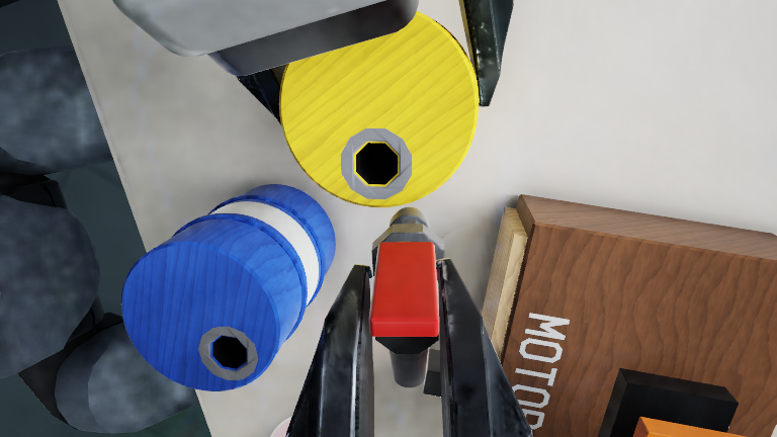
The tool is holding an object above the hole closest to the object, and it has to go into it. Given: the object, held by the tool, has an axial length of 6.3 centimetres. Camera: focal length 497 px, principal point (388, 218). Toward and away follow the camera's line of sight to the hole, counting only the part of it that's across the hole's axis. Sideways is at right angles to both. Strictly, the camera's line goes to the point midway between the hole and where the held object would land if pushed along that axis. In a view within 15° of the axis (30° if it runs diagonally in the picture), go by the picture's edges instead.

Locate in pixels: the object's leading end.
(409, 220)
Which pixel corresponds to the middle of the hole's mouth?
(376, 164)
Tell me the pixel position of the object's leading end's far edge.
(402, 233)
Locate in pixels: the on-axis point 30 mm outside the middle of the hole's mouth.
(358, 187)
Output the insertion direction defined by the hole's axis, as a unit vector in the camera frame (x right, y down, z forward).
[0.13, -0.29, 0.95]
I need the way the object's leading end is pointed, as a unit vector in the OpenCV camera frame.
[0.05, -0.48, 0.88]
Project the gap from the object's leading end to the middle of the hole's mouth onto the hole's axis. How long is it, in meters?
Can't tell exactly from nearly end-on: roughly 0.0000 to 0.0110 m. A side view would settle it.
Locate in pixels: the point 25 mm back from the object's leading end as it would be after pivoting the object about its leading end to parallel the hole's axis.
(400, 249)
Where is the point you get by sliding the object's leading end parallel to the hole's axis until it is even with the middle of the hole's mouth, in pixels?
(410, 216)
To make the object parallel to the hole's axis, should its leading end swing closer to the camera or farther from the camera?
farther
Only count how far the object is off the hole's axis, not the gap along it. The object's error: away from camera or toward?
Away from the camera.
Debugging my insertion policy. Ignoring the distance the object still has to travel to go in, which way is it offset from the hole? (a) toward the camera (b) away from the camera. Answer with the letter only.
b
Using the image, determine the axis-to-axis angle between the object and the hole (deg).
12
